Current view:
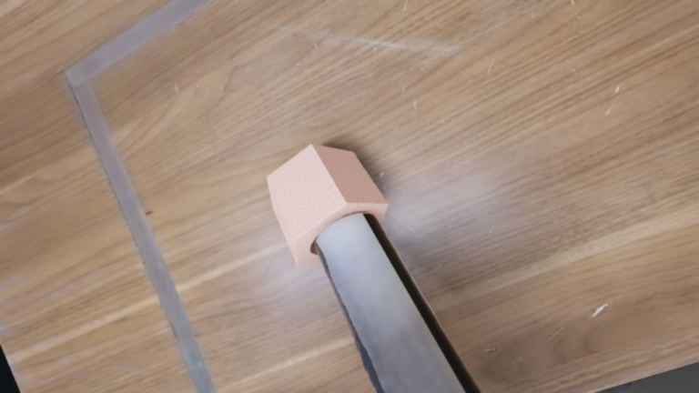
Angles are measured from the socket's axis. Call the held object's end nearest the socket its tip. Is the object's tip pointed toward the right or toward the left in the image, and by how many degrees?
Toward the right, 2°

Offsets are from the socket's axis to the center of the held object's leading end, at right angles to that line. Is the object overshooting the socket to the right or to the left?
right

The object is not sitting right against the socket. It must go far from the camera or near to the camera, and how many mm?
Far from the camera, by 7.0 mm.

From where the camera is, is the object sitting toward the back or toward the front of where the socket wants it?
front

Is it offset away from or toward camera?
Toward
